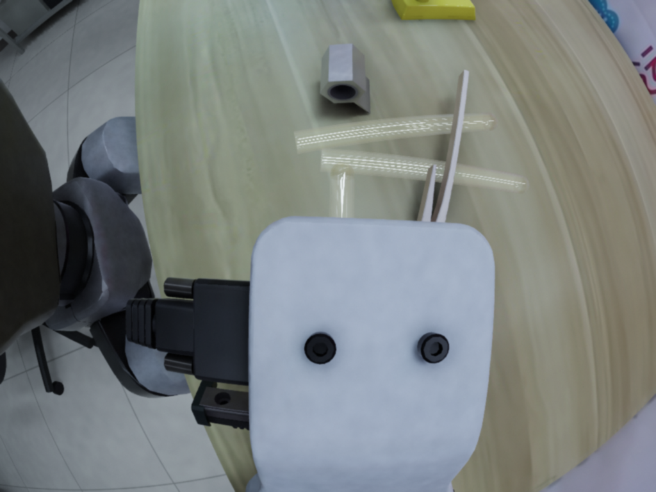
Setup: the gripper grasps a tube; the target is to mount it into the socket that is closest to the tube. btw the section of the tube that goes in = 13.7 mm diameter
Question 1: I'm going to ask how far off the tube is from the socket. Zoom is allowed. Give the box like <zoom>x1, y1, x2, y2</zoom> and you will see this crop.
<zoom>230, 60, 430, 260</zoom>
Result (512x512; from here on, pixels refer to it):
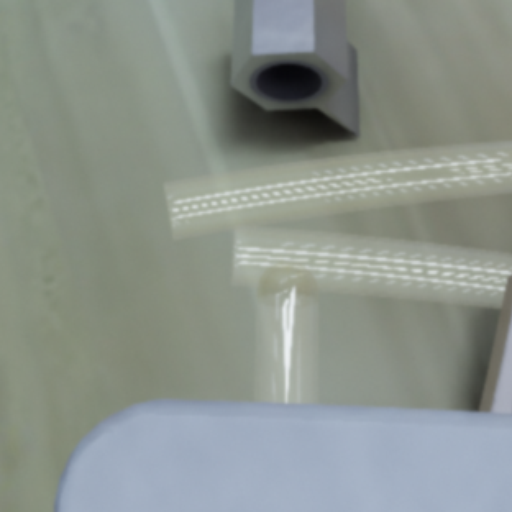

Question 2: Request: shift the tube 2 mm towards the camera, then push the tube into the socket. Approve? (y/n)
No. Tilt the tube's rear end 4° towards the camera, pivoting on its leading end. Then make that move, and guide it straight in.
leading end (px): (288, 262)
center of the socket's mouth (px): (289, 82)
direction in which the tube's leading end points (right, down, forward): [0.02, -1.00, 0.05]
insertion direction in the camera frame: [0.03, -0.99, 0.12]
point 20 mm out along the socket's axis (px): (288, 150)
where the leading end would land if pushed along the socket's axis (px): (290, 87)
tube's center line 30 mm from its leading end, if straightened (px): (286, 391)
